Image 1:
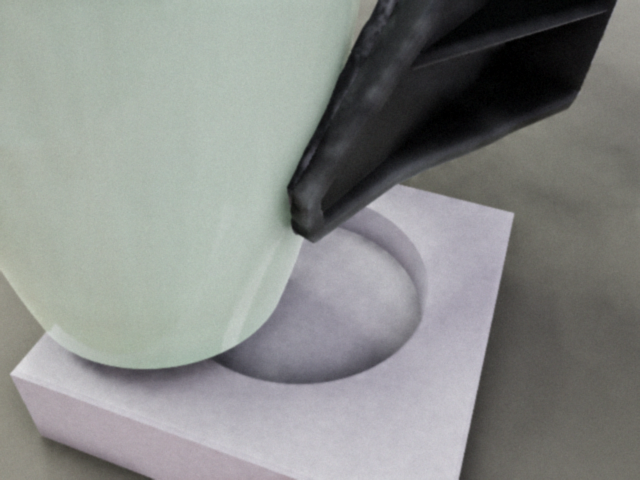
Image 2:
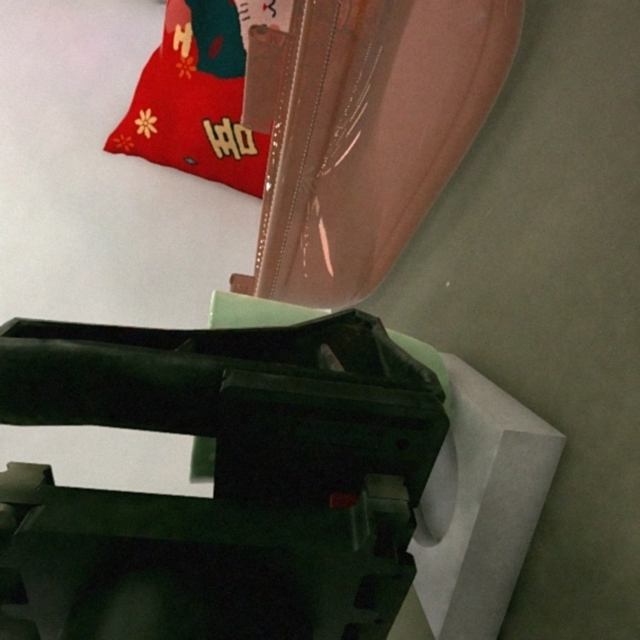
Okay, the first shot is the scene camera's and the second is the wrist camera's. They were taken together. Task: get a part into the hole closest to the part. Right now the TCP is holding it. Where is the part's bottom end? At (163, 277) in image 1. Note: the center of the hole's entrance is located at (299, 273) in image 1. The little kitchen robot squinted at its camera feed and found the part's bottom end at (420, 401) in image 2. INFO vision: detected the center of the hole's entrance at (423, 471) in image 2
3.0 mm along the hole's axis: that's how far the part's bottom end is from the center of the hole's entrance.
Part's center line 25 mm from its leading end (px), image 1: (153, 187)
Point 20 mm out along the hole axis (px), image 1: (300, 210)
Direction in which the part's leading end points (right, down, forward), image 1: [-0.08, 0.77, 0.63]
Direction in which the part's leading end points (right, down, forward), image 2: [0.96, 0.13, 0.25]
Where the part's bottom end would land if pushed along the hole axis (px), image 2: (426, 402)
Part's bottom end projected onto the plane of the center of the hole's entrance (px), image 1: (165, 286)

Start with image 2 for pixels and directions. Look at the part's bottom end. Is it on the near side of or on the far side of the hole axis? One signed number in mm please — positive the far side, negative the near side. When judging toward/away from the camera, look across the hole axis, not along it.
1.5

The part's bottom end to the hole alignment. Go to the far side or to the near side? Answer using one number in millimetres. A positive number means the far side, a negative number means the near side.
-1.5

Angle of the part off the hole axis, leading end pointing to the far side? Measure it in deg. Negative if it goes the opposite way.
4

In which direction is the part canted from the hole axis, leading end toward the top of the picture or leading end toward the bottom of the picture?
Up

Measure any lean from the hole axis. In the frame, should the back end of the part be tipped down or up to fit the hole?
up

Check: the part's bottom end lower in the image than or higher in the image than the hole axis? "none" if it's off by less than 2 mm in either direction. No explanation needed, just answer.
Higher

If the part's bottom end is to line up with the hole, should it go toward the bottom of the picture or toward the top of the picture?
Down
